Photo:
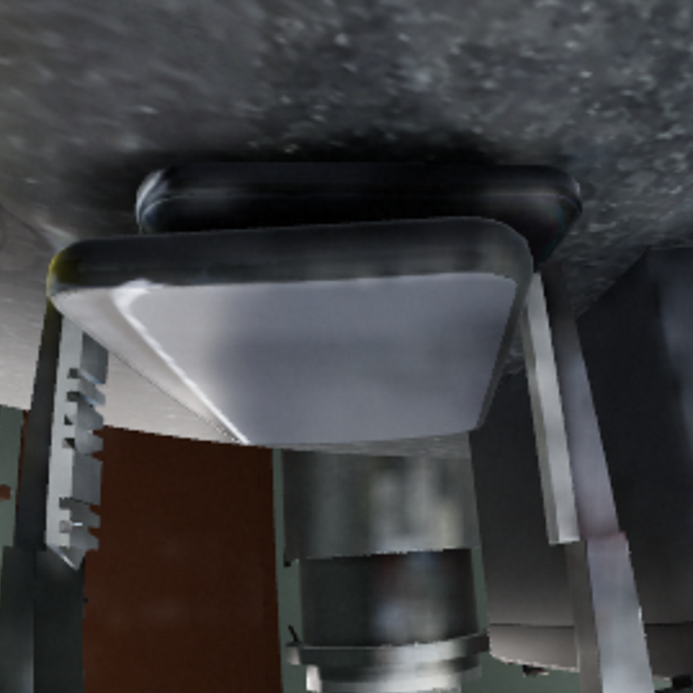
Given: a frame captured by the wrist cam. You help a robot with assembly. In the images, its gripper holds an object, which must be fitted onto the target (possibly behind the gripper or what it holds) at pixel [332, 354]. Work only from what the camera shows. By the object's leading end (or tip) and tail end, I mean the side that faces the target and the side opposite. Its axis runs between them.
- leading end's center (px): (329, 355)
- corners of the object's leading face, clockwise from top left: (35, 227), (525, 198), (475, 404), (242, 418)
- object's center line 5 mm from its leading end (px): (330, 376)
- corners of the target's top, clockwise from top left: (140, 205), (590, 206), (422, 416), (199, 419)
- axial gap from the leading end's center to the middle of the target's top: 4.0 mm
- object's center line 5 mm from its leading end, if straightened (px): (330, 376)
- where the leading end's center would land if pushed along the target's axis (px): (328, 338)
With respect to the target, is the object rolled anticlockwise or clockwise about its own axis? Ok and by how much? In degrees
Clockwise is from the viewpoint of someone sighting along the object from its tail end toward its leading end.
anticlockwise, 12 degrees
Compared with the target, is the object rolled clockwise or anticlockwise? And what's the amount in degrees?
anticlockwise, 12 degrees
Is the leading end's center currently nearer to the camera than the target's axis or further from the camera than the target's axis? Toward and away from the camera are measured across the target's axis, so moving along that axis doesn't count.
nearer
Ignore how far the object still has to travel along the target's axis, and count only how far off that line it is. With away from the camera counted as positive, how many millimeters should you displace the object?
12.6 mm
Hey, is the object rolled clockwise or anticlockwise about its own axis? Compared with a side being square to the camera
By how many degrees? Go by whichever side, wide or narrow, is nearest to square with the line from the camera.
anticlockwise, 6 degrees
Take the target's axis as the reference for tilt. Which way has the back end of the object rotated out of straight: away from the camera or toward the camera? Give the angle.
Away from the camera, 2°
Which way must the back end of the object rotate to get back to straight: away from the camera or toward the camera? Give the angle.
Toward the camera, 2°
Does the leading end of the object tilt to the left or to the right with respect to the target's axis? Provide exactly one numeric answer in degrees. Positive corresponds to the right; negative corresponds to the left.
1
